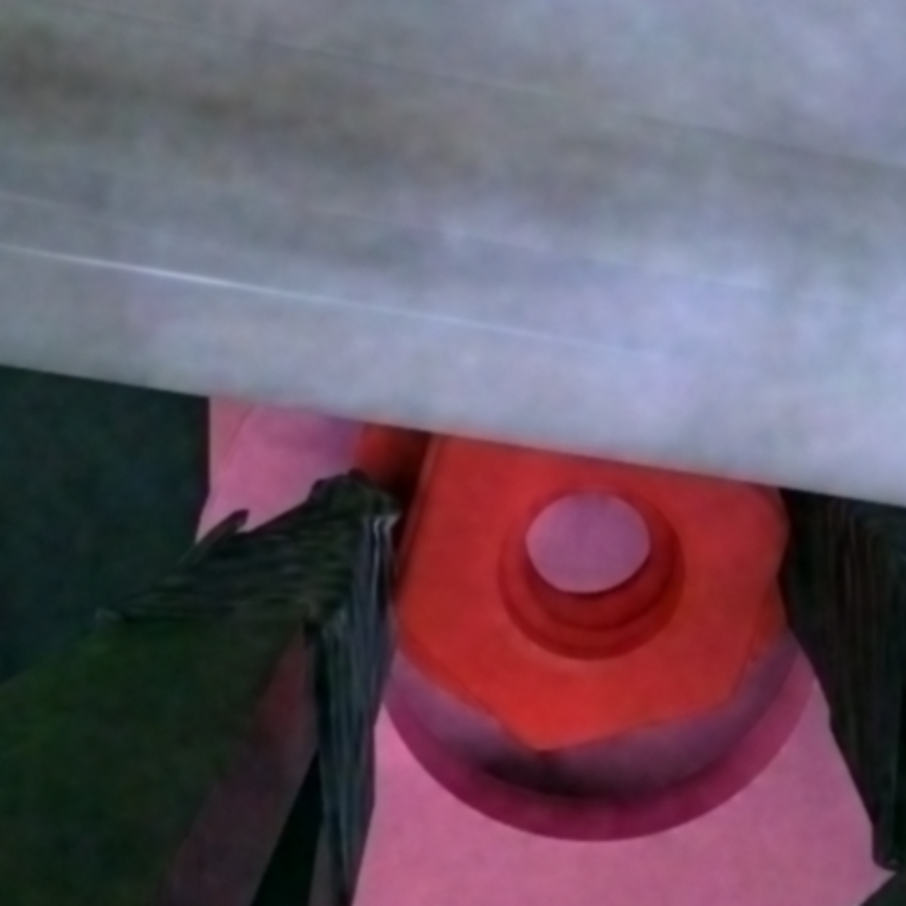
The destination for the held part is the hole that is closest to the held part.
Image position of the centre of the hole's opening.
(596, 635)
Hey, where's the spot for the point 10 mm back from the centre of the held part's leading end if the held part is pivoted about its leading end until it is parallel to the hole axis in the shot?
(589, 555)
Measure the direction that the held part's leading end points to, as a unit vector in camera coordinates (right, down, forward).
[-0.01, -0.26, 0.97]
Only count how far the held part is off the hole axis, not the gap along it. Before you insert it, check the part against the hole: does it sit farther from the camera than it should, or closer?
Closer
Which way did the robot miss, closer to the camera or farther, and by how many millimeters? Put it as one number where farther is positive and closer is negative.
-13 mm
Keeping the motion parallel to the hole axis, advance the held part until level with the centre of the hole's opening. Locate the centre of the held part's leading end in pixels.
(579, 475)
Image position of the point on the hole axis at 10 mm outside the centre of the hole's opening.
(602, 686)
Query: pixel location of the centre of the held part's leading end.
(583, 508)
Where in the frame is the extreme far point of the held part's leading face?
(608, 723)
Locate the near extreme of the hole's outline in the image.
(570, 419)
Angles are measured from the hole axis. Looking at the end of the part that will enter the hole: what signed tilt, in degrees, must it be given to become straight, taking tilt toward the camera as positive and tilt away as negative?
-2°
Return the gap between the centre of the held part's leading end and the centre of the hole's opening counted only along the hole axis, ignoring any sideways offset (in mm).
8
